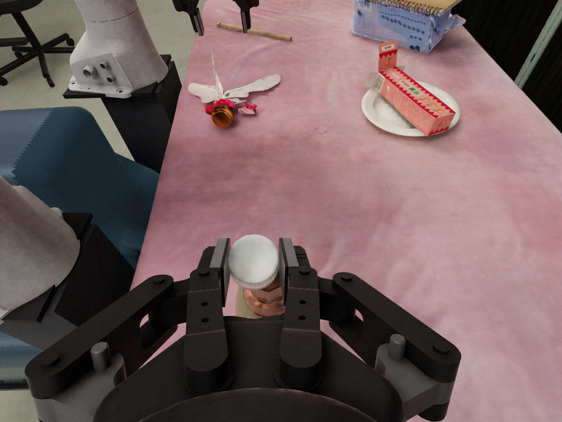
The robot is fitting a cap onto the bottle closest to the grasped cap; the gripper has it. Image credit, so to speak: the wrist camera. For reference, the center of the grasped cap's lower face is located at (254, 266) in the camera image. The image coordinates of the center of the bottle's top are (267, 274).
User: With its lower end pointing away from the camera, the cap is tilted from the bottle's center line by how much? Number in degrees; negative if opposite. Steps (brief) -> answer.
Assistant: If it were straight, the cap would be seen about 30° from end-on
It's seen about 16° from end-on
Its rear end leans 30 - 16 = 14° toward the camera, so its lower end points away from the camera
Answer: 14
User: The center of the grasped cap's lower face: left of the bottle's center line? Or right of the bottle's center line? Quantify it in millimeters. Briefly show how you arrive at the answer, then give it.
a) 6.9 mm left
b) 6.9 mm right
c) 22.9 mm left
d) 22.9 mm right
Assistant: Lower end at (254, 266), bottle at (267, 274)
Gap along the axis ≈ 10.9 mm
Pushed straight on, it lands at (256, 274)
Its miss has a component of 11.3 px left
Scale that way ≈ 1.64 px/mm
Offset = 11.3 / 1.64 = 6.9 mm
Answer: a
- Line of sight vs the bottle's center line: 28°
